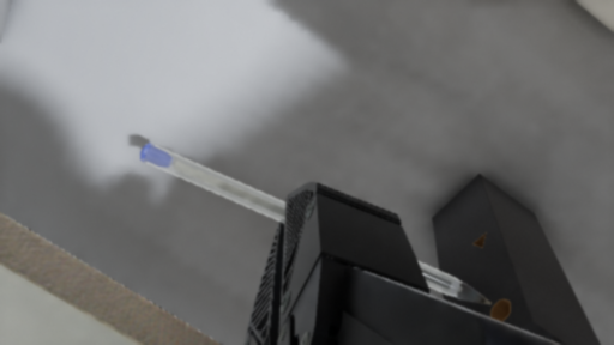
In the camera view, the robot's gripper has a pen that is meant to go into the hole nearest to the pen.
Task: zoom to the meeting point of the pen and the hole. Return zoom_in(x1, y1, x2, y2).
zoom_in(420, 220, 540, 340)
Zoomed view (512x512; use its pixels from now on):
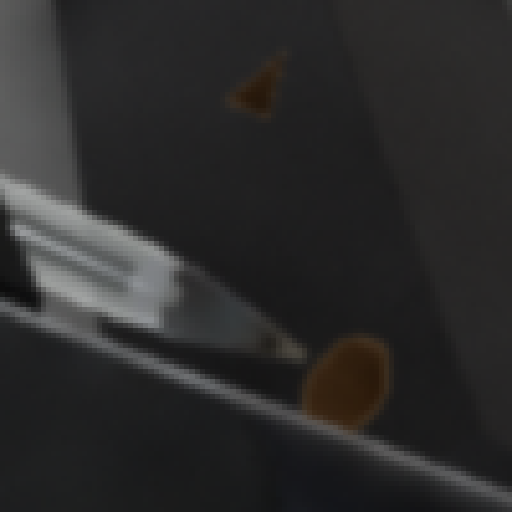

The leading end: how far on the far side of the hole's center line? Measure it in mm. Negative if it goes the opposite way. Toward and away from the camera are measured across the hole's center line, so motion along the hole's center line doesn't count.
4

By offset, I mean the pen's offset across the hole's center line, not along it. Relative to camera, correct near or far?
Near

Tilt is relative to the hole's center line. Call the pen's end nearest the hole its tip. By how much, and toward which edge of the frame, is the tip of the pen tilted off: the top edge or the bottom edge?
10° toward the top edge

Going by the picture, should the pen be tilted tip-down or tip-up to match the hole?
tip-down

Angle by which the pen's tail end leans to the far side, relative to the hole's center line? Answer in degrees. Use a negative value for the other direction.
7

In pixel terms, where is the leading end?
x=302, y=355

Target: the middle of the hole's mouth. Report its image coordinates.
x=345, y=387

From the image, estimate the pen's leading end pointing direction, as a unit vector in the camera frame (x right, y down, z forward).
[0.91, 0.41, 0.03]

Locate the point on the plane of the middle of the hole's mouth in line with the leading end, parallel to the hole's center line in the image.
x=320, y=368

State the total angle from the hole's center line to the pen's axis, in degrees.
12 degrees
